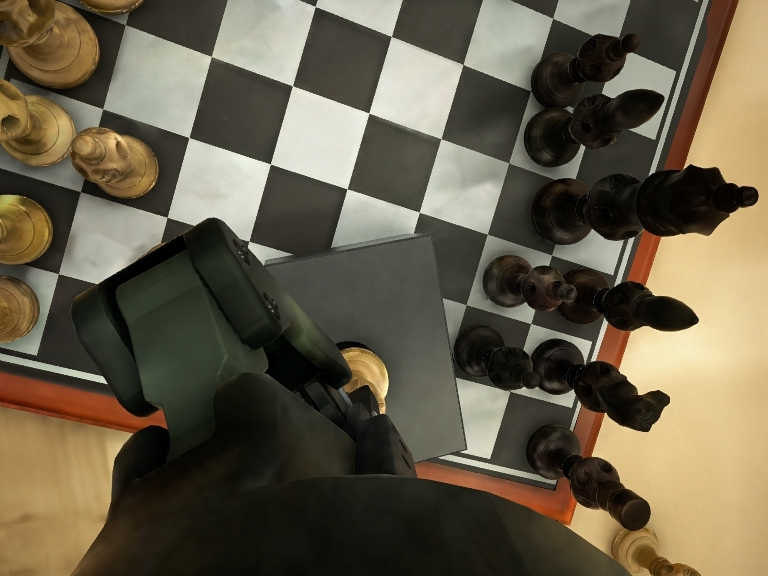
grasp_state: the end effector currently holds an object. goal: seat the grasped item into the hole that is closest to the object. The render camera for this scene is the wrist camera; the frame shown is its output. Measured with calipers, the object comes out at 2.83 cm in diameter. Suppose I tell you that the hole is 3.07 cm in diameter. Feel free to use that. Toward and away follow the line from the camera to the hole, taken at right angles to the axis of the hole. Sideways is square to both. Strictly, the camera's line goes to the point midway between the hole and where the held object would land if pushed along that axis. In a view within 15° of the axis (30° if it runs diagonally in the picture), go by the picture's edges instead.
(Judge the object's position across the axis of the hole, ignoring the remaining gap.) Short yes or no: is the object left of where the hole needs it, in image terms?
No
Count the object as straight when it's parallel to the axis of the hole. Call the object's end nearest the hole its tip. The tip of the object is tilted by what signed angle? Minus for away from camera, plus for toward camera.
-6°
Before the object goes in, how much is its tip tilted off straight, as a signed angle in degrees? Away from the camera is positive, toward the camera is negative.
+6°
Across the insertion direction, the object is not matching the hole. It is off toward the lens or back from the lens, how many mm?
Back from the lens, 2 mm.
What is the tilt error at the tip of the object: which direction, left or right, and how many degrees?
Right, 6°
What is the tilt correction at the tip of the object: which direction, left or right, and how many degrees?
Left, 6°
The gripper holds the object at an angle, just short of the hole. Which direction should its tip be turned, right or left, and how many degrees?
Left, 6 degrees
